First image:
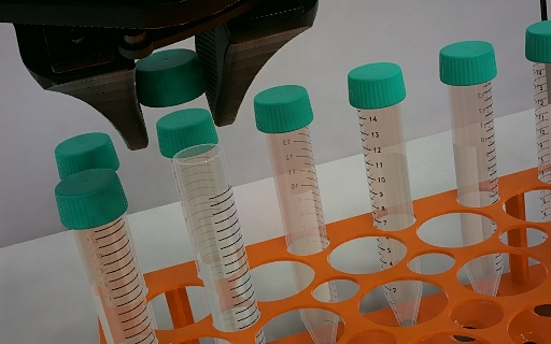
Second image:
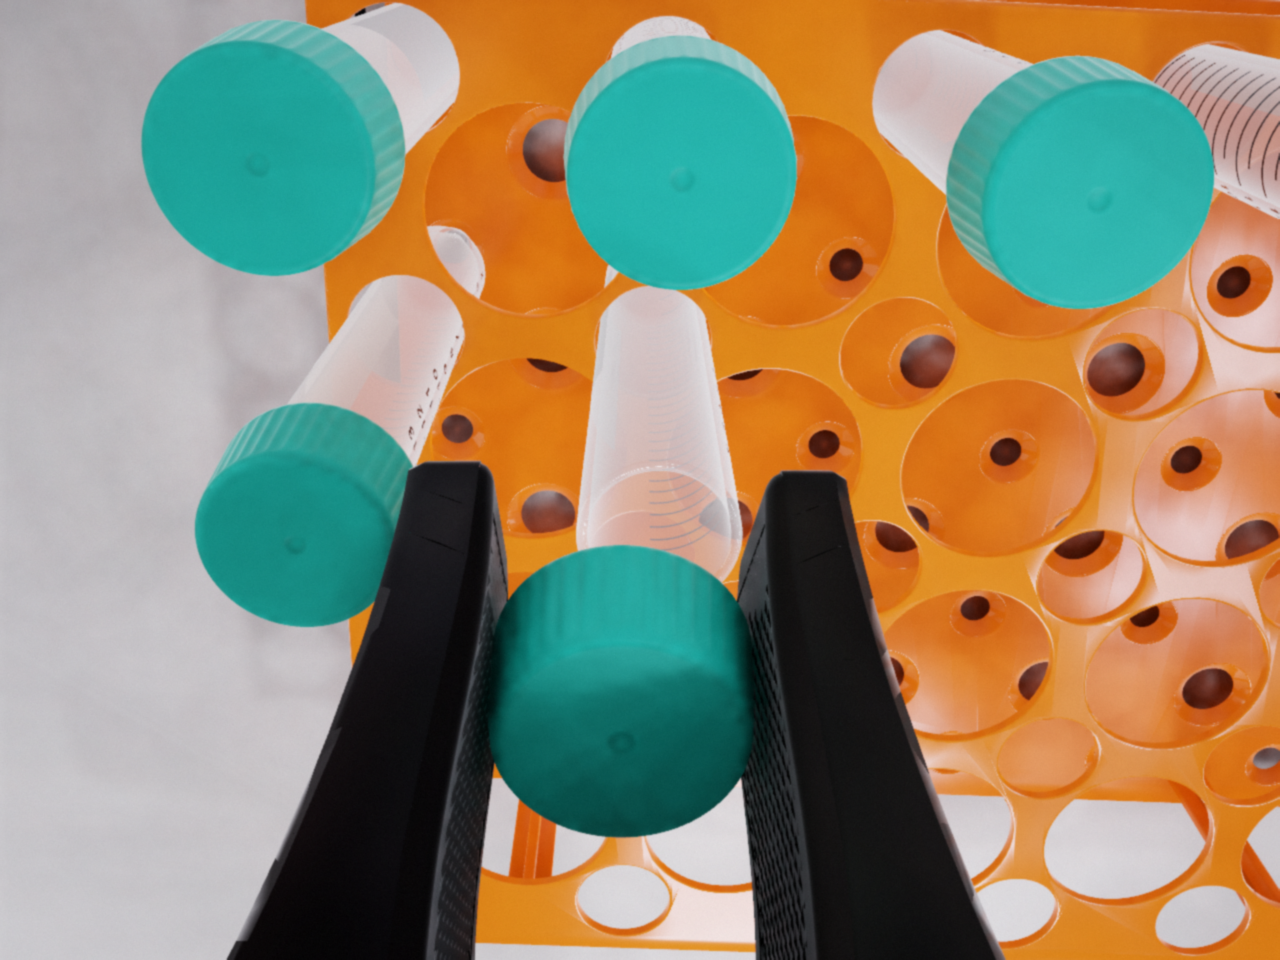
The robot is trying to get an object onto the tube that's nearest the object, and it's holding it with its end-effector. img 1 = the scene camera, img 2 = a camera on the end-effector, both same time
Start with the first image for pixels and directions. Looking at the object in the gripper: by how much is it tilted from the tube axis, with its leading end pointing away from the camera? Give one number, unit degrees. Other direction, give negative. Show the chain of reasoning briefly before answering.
If it were straight, the object would be seen about 73° from end-on
It's seen about 70° from end-on
Its back end leans 73 - 70 = 3° towards the camera, so its leading end points away from the camera
Answer: 3
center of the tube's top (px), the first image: (198, 153)
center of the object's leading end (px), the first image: (172, 93)
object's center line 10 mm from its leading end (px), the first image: (165, 63)
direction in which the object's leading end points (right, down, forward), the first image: [0.15, 0.88, 0.45]
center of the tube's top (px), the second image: (659, 536)
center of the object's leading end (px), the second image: (622, 652)
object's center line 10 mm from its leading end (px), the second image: (621, 733)
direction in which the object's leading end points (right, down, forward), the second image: [0.00, -0.48, 0.88]
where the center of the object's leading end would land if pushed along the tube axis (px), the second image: (625, 532)
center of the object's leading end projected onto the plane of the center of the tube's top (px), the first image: (187, 156)

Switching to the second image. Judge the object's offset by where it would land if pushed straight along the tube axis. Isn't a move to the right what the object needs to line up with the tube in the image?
Yes

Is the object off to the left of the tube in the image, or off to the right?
It's off to the left.
